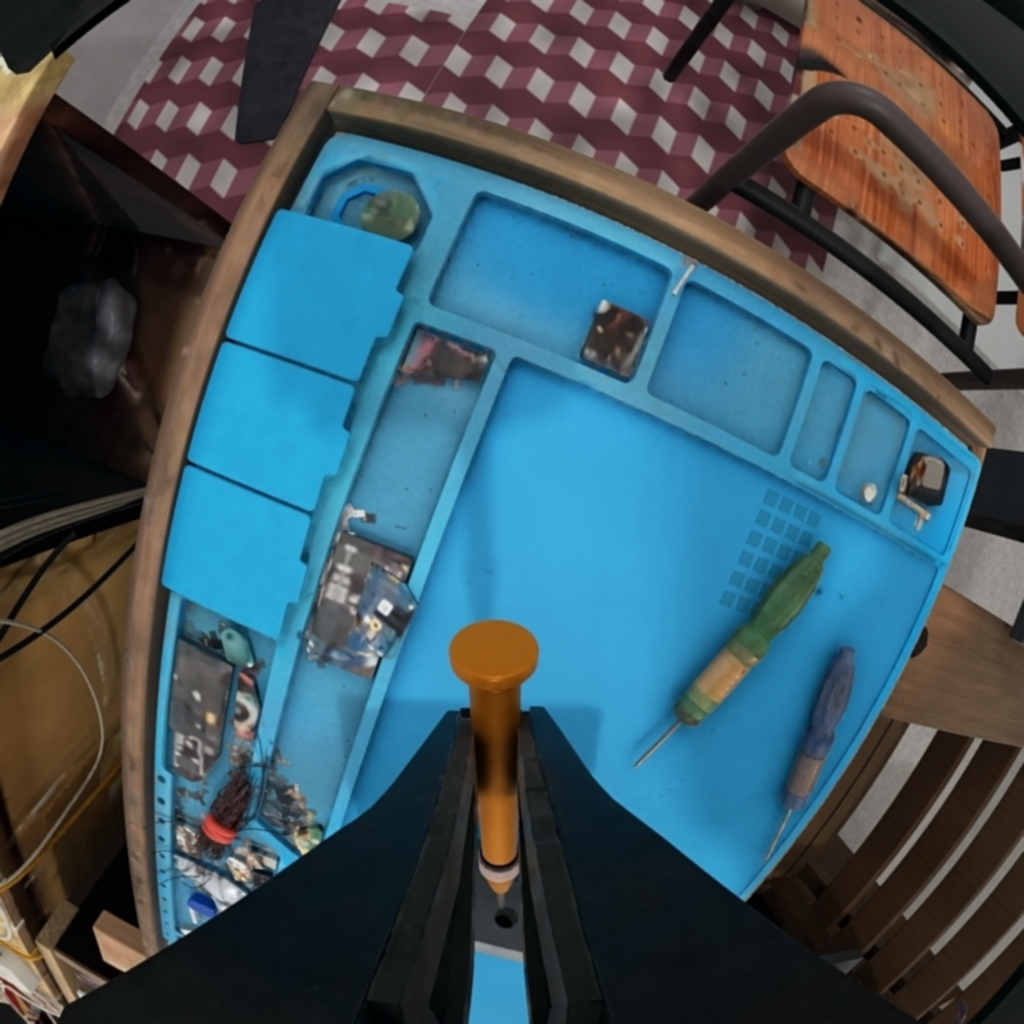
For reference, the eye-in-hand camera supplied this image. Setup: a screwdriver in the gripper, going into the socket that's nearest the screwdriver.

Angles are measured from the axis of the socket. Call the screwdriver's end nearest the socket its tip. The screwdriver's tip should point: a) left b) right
a

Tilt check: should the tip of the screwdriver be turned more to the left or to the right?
left

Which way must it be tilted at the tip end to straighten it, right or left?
left

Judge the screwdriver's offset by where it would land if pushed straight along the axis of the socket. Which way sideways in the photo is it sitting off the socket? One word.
left

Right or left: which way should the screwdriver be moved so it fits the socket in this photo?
right

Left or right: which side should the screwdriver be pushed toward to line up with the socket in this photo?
right

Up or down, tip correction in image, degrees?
Up 10°

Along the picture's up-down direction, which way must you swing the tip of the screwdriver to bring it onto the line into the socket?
Upward

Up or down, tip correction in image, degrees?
Up 10°

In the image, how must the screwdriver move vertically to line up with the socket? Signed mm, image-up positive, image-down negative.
-2.8 mm
